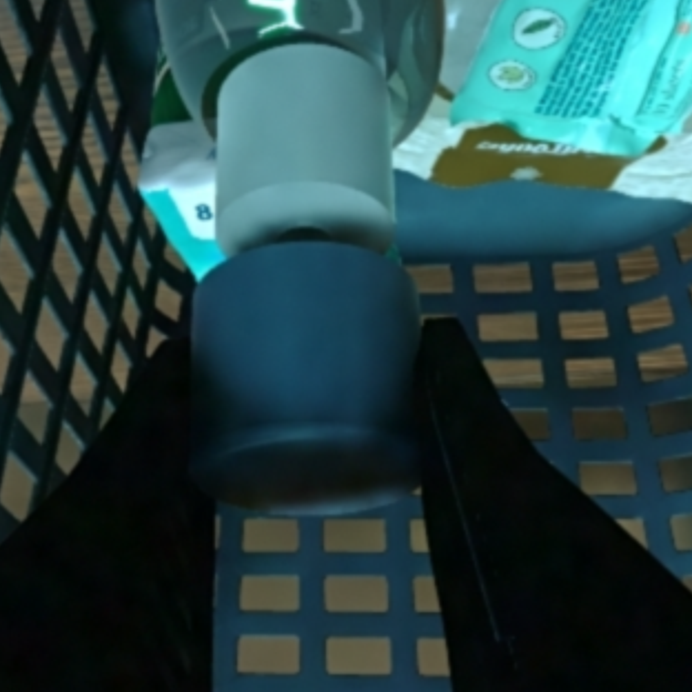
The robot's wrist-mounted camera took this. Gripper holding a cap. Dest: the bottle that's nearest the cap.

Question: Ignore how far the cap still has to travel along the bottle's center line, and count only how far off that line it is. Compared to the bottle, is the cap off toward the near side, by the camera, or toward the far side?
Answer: Toward the far side, 3 mm.

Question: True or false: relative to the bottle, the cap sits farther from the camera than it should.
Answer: True

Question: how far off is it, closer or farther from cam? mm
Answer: farther, 3 mm
